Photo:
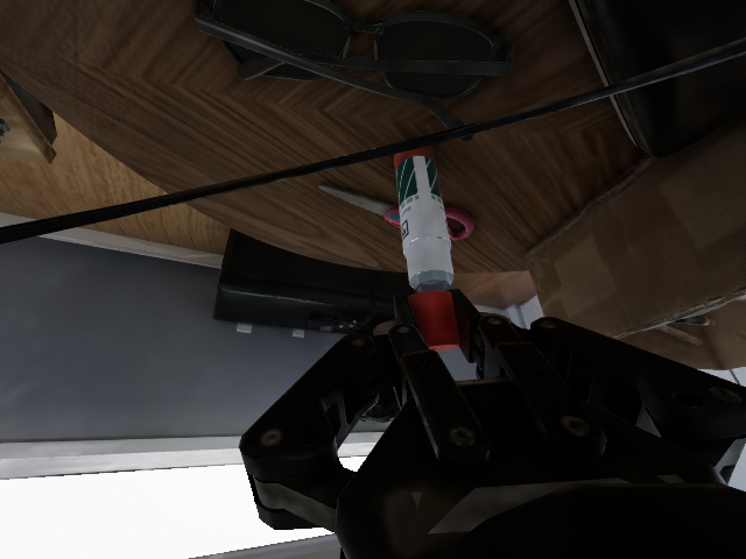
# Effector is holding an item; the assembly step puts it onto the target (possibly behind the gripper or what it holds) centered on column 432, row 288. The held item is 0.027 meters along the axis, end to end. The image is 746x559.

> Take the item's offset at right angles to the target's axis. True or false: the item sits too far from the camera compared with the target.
True

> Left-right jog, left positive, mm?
-3.5 mm

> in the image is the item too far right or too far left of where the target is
too far left

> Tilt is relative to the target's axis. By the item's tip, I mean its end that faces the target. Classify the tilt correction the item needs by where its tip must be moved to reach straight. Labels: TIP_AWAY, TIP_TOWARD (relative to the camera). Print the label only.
TIP_AWAY
